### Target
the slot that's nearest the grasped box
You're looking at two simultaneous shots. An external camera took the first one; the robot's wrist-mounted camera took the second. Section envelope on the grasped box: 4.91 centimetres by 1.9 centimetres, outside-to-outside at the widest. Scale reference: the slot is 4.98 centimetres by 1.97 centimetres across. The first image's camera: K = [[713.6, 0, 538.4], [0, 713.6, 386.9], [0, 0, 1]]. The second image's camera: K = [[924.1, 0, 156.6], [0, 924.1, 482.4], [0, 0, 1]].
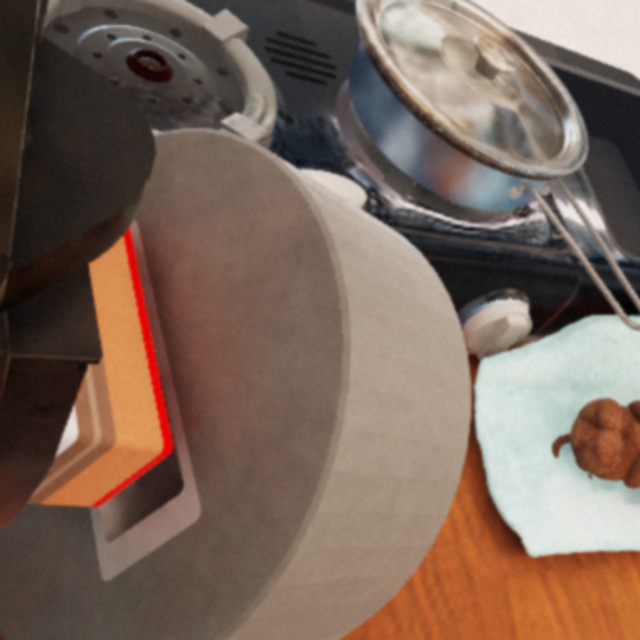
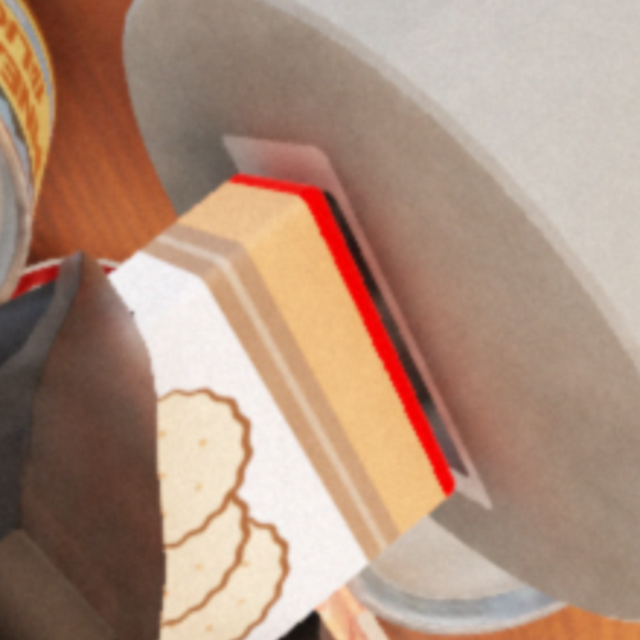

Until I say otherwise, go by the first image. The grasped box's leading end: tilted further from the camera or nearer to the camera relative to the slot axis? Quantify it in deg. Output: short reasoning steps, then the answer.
Leading end at (117, 356)
10 mm back along its center line: (59, 342)
If it were straight, that would be at (59, 343)
The difference has a component of 0.6 px further from the camera
At about 3.8 px/mm, that's 0.6 / 3.8 = 0.2 mm
Its tail end leans asin(0.2 / 10) = 1° that way, so its leading end points nearer to the camera
Final answer: 1 degree nearer
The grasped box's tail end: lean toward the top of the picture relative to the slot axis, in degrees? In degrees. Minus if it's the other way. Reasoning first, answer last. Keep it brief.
Leading end at (117, 356)
10 mm back along its center line: (59, 342)
If it were straight, that would be at (59, 343)
The difference has a component of 1.5 px toward the top of the picture
At about 6.22 px/mm, that's 1.5 / 6.22 = 0.2 mm
Its tail end leans asin(0.2 / 10) = 1° that way, so its leading end points toward the bottom of the picture
Final answer: +1
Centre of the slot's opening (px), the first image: (120, 390)
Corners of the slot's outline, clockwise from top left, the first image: (64, 302), (133, 249), (186, 496), (106, 544)
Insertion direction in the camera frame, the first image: [0.40, 0.17, 0.90]
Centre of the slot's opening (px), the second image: (365, 334)
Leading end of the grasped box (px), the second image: (356, 335)
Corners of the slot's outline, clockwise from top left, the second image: (245, 168), (333, 194), (474, 485), (387, 432)
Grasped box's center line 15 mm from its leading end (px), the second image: (265, 410)
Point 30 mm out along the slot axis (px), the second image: (193, 482)
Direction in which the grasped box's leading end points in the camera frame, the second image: [0.77, -0.63, 0.07]
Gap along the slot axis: 2.8 mm
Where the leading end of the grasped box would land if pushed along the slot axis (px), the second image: (373, 321)
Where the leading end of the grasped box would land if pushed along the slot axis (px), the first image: (132, 360)
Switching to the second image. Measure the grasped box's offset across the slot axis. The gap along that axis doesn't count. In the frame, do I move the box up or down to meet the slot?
down
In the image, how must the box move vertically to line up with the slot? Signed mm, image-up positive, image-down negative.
-0.6 mm
